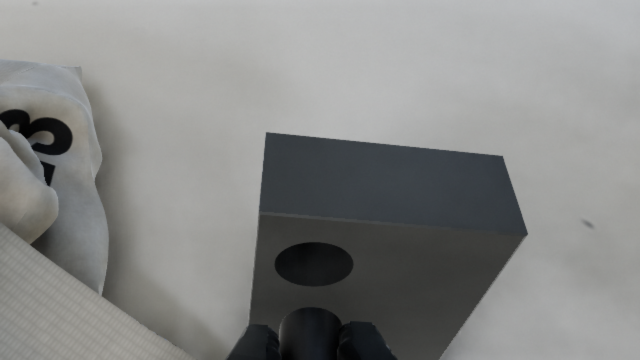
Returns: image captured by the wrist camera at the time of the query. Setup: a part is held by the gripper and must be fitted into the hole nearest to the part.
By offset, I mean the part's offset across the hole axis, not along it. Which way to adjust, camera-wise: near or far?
Near.
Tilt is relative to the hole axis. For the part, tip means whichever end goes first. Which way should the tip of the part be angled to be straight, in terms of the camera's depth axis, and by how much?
Toward the camera, 15°
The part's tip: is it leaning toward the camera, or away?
away
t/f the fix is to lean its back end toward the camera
false
